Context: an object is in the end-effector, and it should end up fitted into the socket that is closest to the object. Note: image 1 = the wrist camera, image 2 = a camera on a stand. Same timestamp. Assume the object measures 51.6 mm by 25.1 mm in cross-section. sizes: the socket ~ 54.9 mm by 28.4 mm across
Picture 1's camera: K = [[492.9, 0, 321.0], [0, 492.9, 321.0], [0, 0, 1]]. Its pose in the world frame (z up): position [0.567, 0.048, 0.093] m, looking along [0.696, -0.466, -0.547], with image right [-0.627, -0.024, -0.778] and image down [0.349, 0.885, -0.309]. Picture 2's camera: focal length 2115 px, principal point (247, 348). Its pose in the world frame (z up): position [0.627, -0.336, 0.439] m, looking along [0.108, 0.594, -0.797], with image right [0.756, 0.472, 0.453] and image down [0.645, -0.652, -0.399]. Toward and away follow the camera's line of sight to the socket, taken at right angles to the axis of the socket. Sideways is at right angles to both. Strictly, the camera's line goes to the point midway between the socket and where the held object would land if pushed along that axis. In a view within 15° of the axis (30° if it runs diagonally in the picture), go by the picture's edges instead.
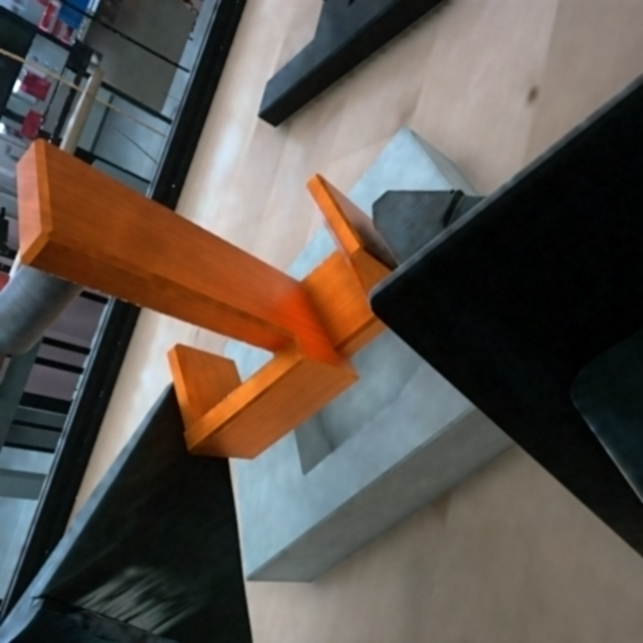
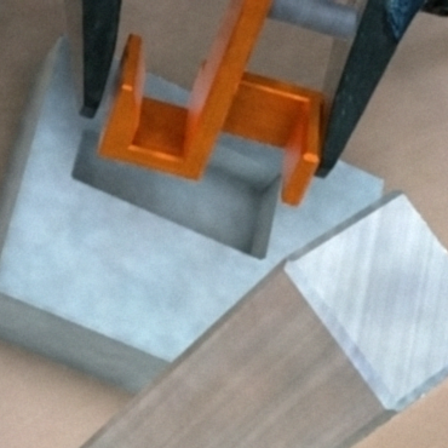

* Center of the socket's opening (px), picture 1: (361, 361)
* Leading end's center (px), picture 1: (317, 347)
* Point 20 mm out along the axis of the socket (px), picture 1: (290, 335)
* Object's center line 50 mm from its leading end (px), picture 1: (101, 258)
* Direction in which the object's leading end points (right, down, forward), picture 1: [0.58, 0.28, 0.76]
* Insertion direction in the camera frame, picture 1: [0.78, 0.31, 0.55]
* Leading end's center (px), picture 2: (202, 149)
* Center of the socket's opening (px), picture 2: (179, 175)
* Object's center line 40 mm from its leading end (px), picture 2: (249, 30)
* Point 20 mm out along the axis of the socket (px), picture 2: (214, 137)
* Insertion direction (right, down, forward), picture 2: [-0.45, 0.40, 0.80]
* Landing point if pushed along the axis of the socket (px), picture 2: (179, 173)
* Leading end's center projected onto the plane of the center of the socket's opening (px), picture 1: (361, 362)
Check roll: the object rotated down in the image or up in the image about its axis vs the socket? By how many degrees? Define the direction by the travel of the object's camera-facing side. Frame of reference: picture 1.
Up, 2°
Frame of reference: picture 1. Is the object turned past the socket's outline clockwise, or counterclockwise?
counterclockwise
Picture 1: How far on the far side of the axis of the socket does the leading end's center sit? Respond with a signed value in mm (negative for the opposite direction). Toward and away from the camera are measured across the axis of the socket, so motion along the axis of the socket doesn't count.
0
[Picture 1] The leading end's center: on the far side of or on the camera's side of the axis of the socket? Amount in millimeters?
0 mm
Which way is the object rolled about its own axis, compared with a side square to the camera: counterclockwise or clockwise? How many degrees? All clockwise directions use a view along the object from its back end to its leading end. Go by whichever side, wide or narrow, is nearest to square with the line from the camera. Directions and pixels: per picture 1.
Clockwise, 35°
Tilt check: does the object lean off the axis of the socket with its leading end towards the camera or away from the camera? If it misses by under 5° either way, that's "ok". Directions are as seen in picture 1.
Away
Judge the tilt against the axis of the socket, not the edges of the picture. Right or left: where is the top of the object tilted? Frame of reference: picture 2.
left
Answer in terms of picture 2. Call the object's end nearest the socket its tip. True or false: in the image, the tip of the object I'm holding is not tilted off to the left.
True
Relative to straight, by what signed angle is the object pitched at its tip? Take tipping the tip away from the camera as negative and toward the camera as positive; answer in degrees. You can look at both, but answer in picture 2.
+6°
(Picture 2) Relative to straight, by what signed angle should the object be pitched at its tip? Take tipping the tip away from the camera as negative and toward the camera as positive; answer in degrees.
-6°
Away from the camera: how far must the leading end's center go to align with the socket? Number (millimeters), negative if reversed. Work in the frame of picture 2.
0
